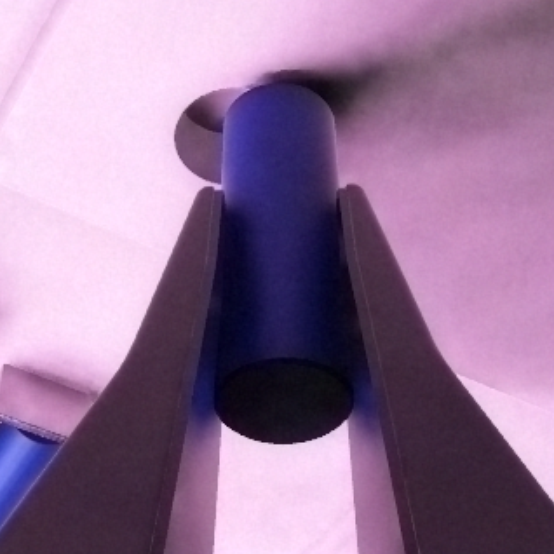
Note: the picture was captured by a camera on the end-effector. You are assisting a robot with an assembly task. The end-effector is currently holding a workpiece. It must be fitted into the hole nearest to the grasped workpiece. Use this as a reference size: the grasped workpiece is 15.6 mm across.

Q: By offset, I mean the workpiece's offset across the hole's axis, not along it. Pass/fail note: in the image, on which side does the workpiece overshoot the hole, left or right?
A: Right

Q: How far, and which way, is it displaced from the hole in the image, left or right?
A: 7 mm right

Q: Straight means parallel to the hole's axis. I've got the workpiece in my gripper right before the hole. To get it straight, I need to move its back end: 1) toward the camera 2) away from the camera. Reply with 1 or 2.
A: 1

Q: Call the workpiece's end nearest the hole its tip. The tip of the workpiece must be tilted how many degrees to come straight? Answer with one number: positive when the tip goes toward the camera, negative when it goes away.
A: -4°

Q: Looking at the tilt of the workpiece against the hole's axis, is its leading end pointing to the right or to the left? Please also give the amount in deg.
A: 3 degrees right

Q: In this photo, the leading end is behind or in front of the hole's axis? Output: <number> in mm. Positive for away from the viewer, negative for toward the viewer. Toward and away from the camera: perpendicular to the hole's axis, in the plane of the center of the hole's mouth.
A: -3

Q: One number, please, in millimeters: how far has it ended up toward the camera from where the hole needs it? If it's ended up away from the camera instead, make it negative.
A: +3 mm
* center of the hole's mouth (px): [233, 138]
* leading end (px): [279, 125]
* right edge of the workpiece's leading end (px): [334, 122]
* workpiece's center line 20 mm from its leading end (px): [281, 223]
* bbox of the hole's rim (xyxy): [175, 88, 292, 184]
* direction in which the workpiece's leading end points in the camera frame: [0.04, -0.69, 0.72]
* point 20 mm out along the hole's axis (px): [239, 225]
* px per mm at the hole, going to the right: 6.9
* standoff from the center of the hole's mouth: 3 mm
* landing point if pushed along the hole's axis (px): [277, 114]
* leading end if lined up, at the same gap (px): [234, 148]
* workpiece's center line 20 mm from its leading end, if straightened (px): [290, 213]
